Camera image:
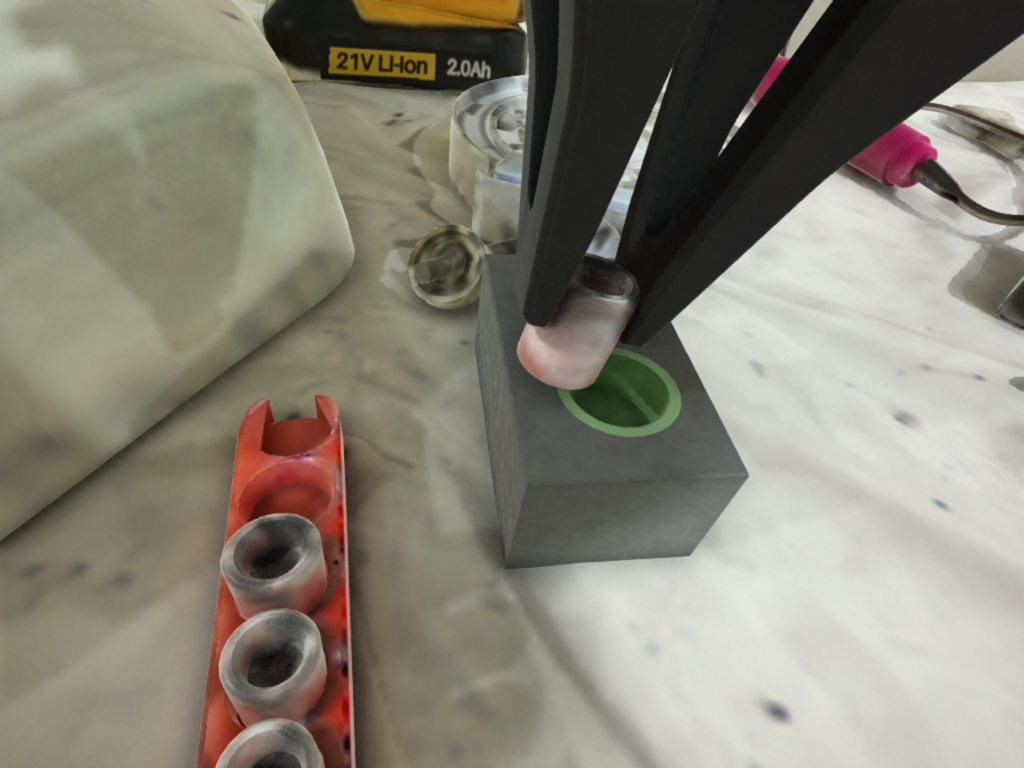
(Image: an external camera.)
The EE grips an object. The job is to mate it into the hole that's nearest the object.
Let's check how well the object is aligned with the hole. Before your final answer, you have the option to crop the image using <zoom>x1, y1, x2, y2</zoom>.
<zoom>330, 130, 710, 510</zoom>
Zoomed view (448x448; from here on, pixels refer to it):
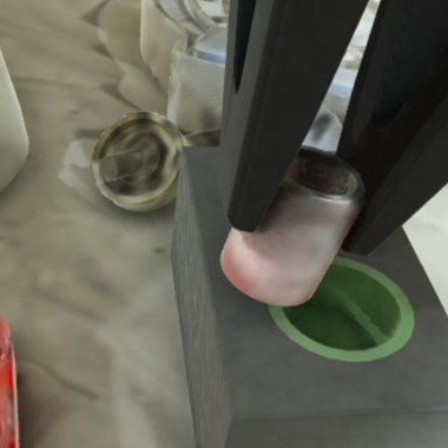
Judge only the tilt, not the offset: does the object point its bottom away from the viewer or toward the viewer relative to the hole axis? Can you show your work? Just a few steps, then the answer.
If it were straight, the object would be seen about 48° from end-on
It's seen about 55° from end-on
Its back end leans 55 - 48 = 7° away from the viewer, so its bottom points toward the viewer
Answer: Toward
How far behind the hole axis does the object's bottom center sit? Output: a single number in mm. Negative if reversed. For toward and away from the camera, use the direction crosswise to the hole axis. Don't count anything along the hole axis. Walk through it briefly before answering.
Bottom at (268, 271), hole at (340, 304)
Gap along the axis ≈ 6.7 mm
Pushed straight in, it lands at (259, 304)
Its miss has a component of 24.5 px toward the viewer
Scale that way ≈ 4.69 px/mm
Offset = 24.5 / 4.69 = 5.2 mm
Answer: -5.2
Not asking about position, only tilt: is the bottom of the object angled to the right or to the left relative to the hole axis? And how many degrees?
Left, 8 degrees
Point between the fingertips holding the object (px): (289, 223)
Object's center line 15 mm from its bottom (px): (309, 182)
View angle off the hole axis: 47 degrees
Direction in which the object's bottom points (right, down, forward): [-0.29, 0.72, 0.63]
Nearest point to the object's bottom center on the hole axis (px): (352, 272)
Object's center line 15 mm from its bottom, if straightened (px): (291, 183)
